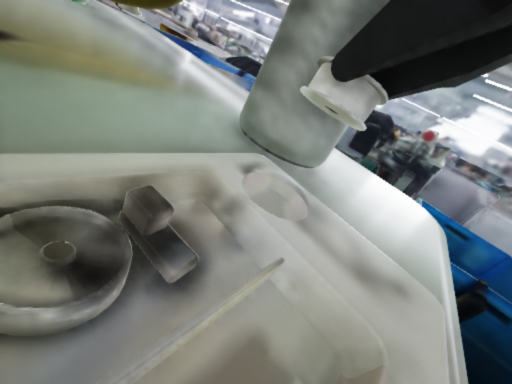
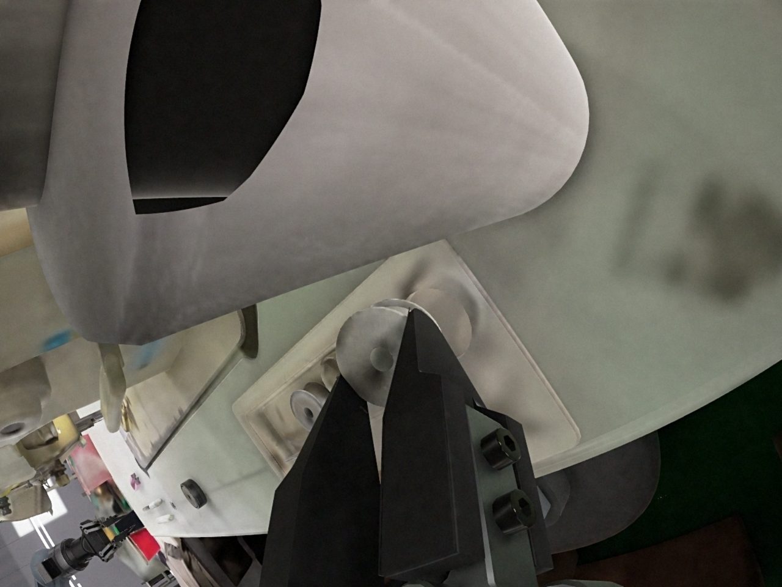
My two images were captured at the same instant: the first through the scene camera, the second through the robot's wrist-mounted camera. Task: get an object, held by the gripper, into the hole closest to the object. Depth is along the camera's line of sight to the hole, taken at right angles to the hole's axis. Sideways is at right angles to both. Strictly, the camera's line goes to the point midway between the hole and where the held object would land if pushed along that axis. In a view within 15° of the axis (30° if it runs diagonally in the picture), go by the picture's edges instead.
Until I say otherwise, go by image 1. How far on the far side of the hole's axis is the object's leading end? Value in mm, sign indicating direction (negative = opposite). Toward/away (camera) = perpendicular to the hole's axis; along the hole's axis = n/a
9.8
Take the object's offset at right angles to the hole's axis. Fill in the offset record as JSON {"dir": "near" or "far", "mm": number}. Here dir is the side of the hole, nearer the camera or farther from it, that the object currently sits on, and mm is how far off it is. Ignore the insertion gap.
{"dir": "far", "mm": 9.8}
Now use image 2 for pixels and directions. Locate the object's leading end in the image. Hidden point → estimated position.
(398, 346)
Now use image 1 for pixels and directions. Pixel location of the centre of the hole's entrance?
(275, 194)
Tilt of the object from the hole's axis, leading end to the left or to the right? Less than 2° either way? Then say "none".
left
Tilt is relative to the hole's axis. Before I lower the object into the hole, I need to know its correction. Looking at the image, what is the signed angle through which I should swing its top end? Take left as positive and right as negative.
3°
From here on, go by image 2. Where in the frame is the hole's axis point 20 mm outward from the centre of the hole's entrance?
(405, 350)
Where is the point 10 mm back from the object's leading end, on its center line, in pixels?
(382, 358)
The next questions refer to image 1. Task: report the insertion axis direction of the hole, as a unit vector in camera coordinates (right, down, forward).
[-0.42, 0.77, 0.48]
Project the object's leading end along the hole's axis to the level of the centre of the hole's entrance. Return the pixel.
(284, 186)
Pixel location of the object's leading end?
(331, 110)
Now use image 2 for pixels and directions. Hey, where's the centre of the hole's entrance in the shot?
(434, 327)
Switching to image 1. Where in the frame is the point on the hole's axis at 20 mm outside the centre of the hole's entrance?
(303, 147)
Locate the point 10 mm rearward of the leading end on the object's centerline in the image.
(350, 82)
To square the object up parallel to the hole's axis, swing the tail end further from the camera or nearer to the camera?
nearer
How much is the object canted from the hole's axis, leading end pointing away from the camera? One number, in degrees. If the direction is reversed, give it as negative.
-9
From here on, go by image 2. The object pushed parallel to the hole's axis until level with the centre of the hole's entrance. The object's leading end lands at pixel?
(449, 307)
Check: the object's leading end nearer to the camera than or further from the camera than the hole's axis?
nearer
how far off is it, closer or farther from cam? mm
closer, 9.7 mm
